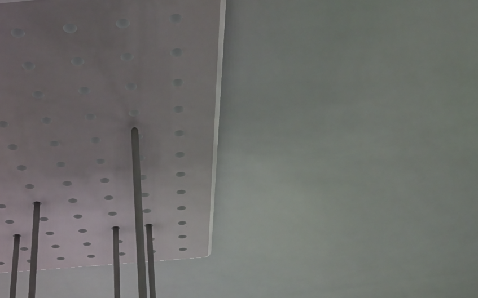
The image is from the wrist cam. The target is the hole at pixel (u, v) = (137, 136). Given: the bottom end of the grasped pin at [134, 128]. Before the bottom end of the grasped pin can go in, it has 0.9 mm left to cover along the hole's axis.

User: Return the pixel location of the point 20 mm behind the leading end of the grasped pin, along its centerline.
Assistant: [138, 212]
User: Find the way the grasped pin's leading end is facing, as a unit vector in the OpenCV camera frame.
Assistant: [-0.05, -0.89, 0.45]
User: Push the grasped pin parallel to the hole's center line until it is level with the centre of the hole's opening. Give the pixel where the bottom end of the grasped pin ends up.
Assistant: [134, 124]
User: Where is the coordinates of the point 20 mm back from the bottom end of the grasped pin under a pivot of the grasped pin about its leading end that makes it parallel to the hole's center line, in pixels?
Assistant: [138, 207]
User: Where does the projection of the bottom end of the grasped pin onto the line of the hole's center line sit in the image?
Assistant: [137, 139]
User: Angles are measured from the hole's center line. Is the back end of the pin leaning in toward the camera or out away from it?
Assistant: away
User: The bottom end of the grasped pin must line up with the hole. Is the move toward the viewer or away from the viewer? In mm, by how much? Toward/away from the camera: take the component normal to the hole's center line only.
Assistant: 5 mm away
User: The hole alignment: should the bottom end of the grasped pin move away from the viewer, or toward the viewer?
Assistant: Away
